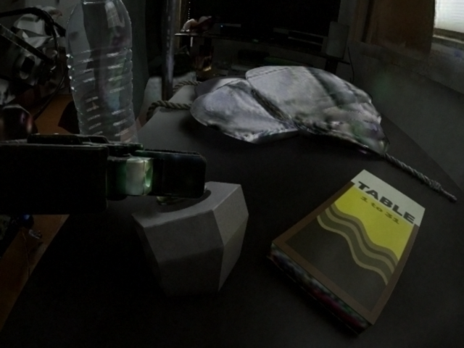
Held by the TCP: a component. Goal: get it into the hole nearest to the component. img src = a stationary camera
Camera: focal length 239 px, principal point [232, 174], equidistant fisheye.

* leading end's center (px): [181, 196]
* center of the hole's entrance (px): [182, 200]
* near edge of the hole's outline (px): [185, 208]
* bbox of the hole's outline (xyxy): [155, 189, 211, 212]
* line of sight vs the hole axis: 75°
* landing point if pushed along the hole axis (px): [182, 199]
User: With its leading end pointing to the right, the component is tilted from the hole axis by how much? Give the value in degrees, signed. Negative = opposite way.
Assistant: -2
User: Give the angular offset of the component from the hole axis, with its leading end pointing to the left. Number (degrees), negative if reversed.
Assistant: 2
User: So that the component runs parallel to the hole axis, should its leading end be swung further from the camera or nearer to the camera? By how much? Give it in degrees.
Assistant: 0°
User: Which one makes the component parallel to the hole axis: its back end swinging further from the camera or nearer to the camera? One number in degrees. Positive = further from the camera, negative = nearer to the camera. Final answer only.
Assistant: 0
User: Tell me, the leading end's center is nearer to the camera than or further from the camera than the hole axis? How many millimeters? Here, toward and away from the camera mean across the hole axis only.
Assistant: Hard to tell from this view: probably between 4 mm nearer and 6 mm further. A closer look or another angle would help.
